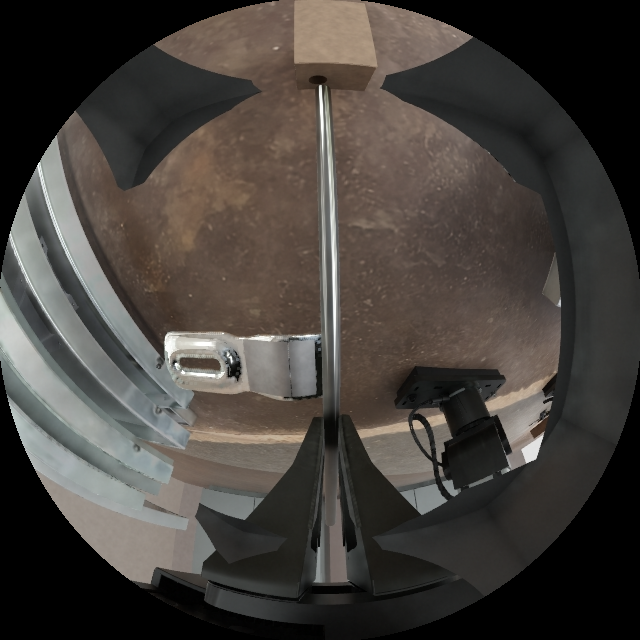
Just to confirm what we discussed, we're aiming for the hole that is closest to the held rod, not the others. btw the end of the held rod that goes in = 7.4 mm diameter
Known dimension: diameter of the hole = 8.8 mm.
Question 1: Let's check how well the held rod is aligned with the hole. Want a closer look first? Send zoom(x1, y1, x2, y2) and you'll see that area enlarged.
zoom(270, 50, 370, 150)
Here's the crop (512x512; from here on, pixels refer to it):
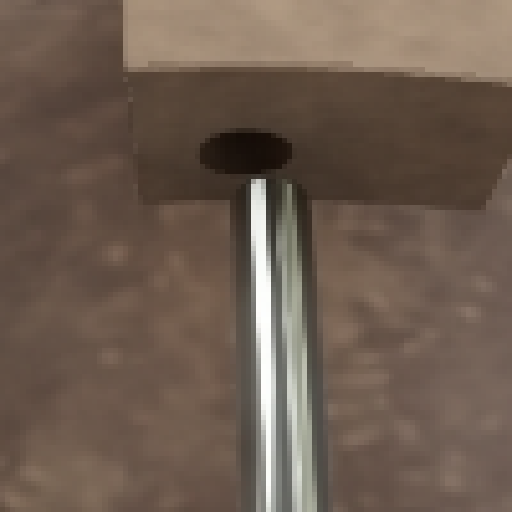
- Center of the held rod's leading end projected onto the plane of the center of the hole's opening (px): (267, 160)
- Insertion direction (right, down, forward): [-0.03, -0.90, -0.44]
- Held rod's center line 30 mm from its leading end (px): (281, 411)
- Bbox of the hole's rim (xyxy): [197, 129, 293, 175]

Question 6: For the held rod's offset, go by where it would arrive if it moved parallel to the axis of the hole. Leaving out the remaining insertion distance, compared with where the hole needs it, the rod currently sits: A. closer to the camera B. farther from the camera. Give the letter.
B

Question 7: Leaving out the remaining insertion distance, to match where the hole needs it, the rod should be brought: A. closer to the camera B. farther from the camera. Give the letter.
A
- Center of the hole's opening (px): (245, 153)

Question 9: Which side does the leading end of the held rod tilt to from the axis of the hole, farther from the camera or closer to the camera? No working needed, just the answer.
Farther

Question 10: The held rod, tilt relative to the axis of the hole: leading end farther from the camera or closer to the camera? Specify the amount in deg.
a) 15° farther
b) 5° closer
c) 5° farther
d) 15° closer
a
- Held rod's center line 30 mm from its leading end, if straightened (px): (282, 452)
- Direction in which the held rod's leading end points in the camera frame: [-0.03, -0.98, -0.19]
